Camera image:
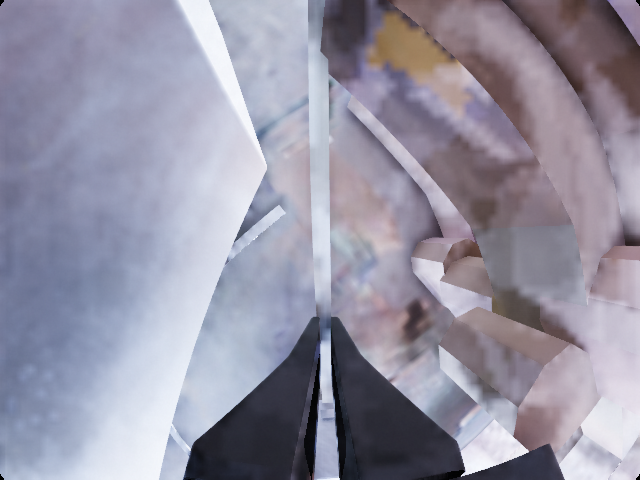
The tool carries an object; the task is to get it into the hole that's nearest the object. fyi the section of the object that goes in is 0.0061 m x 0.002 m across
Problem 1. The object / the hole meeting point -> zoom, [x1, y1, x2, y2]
[280, 360, 380, 460]
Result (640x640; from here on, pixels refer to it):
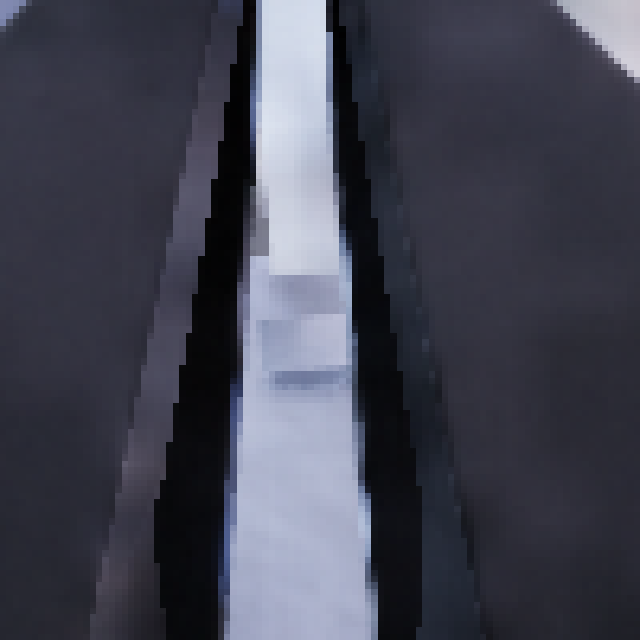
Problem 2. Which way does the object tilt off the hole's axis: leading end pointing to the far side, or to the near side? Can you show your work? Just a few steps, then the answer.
Leading end at [306, 264]
30 mm back along its center line: [303, 47]
If it were straight, that would be at [306, 61]
The difference has a component of 13.9 px to the far side
At about 10.45 px/mm, that's 13.9 / 10.45 = 1.3 mm
Its tail end leans asin(1.3 / 30) = 2° that way, so its leading end points to the near side
Final answer: Near side
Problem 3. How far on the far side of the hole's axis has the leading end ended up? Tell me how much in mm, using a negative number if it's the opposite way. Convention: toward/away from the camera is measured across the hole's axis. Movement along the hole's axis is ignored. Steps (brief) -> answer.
Leading end at [306, 264], hole at [329, 350]
Gap along the axis ≈ 8.3 mm
Pushed straight in, it lands at [307, 310]
Its miss has a component of 40.9 px to the far side
Scale that way ≈ 9.41 px/mm
Offset = 40.9 / 9.41 = 4.3 mm
Final answer: 4.3
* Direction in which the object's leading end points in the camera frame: [0.03, 0.92, 0.39]
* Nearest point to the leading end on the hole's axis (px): [330, 307]
